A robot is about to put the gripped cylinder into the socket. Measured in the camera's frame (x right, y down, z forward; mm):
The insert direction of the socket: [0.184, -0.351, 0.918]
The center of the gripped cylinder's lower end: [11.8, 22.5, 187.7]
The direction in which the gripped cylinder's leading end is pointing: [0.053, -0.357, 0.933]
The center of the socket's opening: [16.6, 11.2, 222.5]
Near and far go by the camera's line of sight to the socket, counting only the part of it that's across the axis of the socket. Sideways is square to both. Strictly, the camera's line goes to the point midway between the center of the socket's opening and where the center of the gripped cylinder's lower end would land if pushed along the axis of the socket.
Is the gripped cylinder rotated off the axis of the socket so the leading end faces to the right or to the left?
left
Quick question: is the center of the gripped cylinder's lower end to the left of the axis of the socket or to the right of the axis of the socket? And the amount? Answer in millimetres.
right, 1.5 mm
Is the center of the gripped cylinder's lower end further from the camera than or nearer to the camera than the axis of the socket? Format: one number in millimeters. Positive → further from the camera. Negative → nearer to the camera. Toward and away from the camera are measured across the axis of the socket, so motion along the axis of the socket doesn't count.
-2.2
